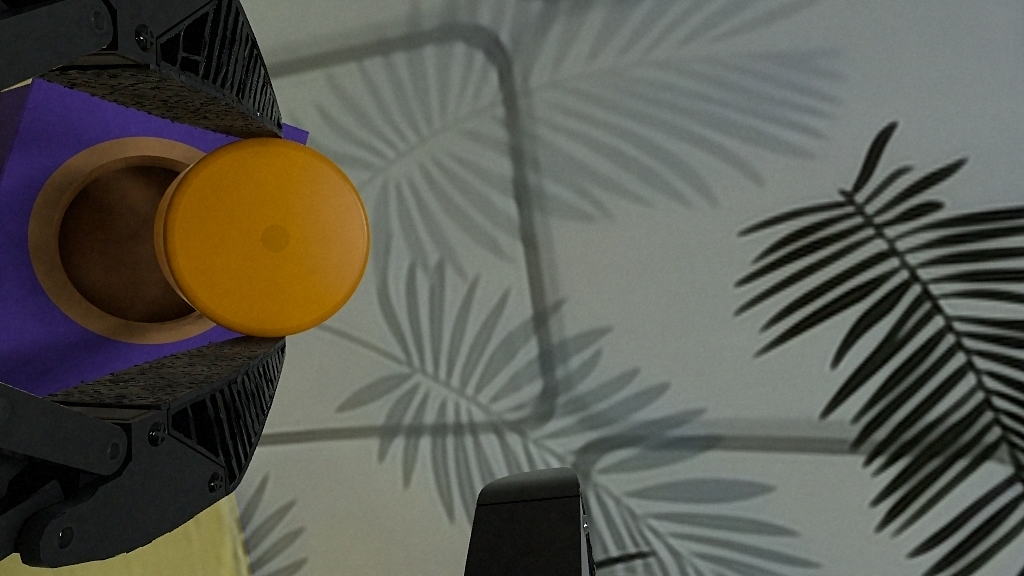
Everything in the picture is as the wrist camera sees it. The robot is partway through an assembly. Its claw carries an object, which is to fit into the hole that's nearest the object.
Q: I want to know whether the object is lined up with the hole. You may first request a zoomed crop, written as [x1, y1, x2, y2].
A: [0, 16, 560, 576]
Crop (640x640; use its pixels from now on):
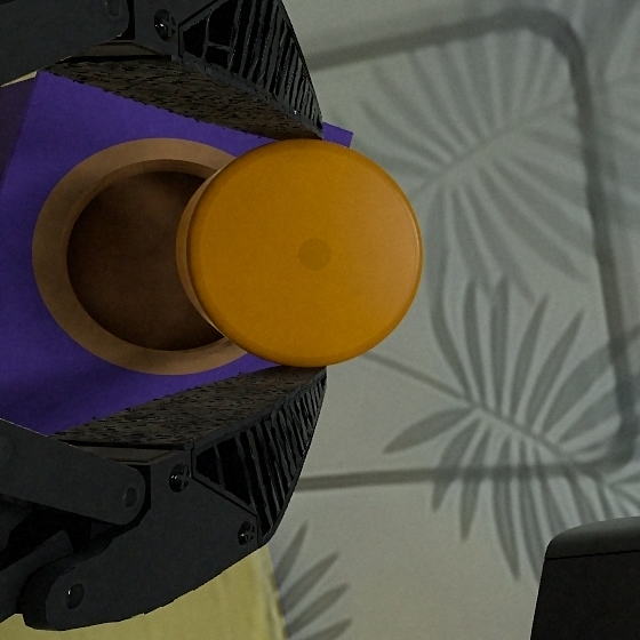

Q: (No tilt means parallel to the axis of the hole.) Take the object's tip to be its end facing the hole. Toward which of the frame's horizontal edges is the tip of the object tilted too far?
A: Toward the top edge

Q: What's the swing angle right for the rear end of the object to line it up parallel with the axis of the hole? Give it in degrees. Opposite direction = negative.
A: -2

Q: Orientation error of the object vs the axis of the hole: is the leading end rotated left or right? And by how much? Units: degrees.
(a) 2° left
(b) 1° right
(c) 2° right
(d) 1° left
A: a
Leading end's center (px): (285, 252)
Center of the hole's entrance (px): (175, 256)
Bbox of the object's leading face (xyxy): [175, 154, 380, 349]
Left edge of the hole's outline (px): (59, 253)
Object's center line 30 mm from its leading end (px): (308, 254)
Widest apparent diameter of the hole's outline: 220 px
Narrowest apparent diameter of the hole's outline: 194 px

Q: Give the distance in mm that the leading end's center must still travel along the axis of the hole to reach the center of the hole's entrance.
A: Unclear from nearly end-on: roughly 15 to 42 mm. A look from the side would help.
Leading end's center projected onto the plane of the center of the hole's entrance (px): (271, 259)
